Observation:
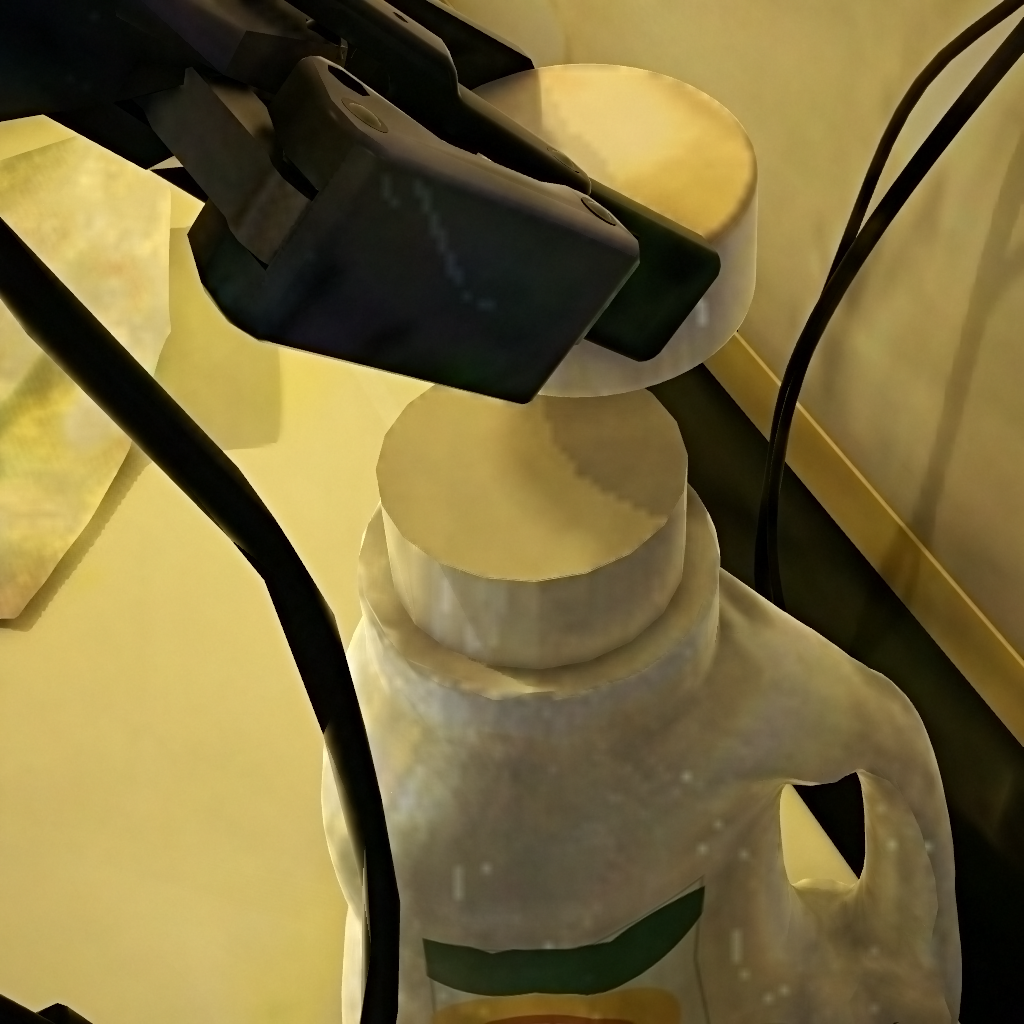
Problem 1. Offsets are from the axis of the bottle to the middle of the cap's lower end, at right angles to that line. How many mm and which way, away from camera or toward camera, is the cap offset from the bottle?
26.1 mm away from the camera.
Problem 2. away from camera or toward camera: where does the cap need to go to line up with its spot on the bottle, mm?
toward camera, 26.1 mm
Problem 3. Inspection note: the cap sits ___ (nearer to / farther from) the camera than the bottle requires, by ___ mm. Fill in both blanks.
Farther from, 26.1 mm
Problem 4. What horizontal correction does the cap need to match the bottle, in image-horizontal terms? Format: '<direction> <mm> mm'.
left 10.5 mm
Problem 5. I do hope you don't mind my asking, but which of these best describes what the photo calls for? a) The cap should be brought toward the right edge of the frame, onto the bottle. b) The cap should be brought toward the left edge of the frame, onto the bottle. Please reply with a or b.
b
